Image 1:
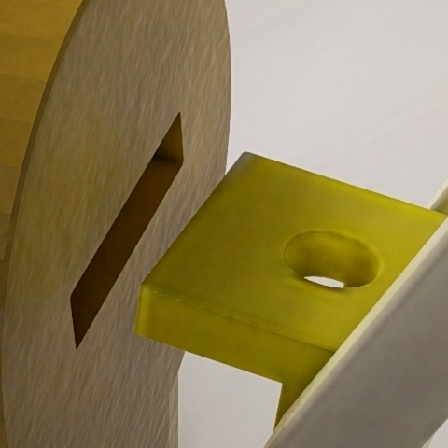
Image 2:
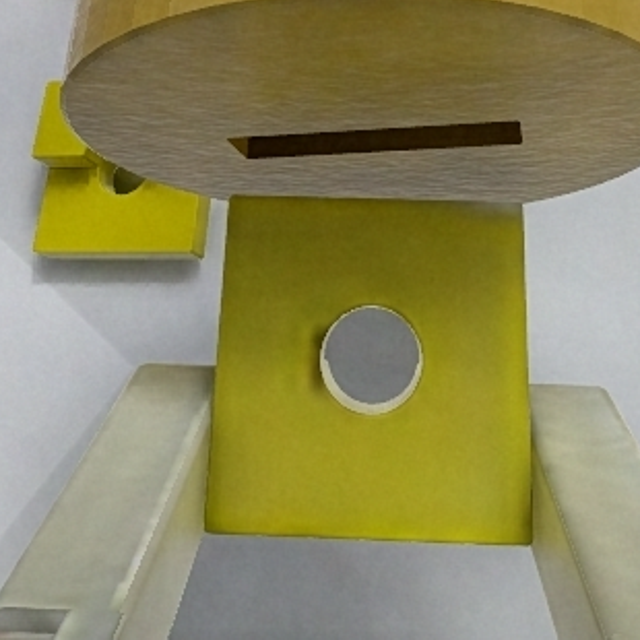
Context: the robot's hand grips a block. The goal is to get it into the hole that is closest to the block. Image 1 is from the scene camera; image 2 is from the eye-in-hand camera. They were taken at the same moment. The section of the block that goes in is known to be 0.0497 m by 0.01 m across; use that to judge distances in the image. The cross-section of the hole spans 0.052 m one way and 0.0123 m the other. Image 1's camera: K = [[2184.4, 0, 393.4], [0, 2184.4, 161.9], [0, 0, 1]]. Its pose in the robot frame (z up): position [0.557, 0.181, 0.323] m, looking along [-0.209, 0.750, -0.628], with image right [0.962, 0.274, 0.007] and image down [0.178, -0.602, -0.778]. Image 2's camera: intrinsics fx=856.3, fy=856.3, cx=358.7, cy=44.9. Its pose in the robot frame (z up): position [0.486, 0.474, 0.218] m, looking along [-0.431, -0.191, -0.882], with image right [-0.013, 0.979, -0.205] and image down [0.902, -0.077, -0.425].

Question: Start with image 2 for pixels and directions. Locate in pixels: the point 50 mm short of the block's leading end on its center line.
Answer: (367, 526)
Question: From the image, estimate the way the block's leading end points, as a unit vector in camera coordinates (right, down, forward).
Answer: [0.03, -0.95, 0.31]
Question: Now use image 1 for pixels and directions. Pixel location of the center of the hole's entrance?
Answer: (130, 225)
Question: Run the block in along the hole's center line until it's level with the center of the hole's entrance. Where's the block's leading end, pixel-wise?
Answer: (130, 225)
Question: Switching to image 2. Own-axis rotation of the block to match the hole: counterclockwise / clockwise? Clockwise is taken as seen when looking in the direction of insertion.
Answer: counterclockwise
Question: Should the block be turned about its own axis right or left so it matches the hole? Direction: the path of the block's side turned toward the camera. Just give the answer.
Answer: left
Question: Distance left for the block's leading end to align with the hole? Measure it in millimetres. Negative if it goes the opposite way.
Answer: 0
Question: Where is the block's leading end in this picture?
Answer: (375, 202)
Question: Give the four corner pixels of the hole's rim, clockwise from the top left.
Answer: (225, 138), (520, 120), (522, 144), (247, 159)
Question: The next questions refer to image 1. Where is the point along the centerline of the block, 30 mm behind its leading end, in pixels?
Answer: (353, 290)
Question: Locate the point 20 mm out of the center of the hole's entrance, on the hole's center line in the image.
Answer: (239, 246)
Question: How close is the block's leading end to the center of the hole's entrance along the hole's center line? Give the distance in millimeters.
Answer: 11 mm
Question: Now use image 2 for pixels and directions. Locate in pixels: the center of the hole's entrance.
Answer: (374, 141)
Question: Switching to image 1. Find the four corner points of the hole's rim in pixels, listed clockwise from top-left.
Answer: (180, 109), (183, 162), (76, 350), (69, 296)
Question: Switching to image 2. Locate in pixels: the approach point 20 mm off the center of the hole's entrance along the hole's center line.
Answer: (373, 253)
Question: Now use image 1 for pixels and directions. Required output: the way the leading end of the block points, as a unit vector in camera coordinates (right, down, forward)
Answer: [-0.94, -0.30, 0.16]
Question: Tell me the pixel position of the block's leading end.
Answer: (190, 237)
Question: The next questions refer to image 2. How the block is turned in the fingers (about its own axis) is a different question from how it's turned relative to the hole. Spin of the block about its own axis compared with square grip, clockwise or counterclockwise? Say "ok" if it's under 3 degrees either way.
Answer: ok
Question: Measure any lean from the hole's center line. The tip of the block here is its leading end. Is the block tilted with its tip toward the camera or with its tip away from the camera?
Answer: It's tilted 7° with its tip toward the camera.
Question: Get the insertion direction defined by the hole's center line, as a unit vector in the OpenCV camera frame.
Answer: [0.01, -0.90, 0.43]
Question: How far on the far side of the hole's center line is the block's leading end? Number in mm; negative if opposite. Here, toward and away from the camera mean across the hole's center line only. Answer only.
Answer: 0
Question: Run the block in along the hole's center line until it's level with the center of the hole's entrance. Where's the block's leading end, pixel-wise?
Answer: (375, 141)
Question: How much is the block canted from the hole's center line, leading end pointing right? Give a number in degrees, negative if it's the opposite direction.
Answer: 1
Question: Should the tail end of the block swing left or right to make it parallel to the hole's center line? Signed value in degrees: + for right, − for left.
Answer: 1
